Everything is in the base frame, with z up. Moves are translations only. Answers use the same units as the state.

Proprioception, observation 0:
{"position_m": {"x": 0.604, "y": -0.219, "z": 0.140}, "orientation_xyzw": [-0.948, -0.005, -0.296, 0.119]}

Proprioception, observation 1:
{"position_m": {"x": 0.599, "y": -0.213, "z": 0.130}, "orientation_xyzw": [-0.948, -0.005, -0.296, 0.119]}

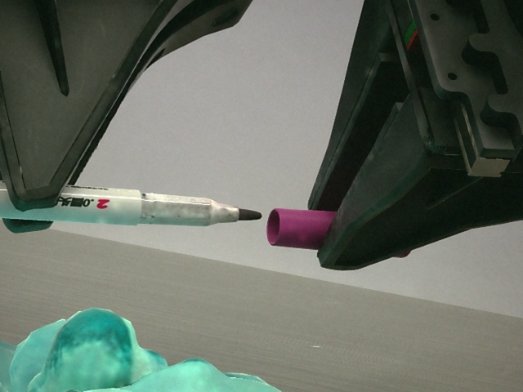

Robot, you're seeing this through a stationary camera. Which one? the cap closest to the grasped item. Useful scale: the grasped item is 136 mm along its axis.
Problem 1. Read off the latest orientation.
[-0.948, -0.005, -0.296, 0.119]
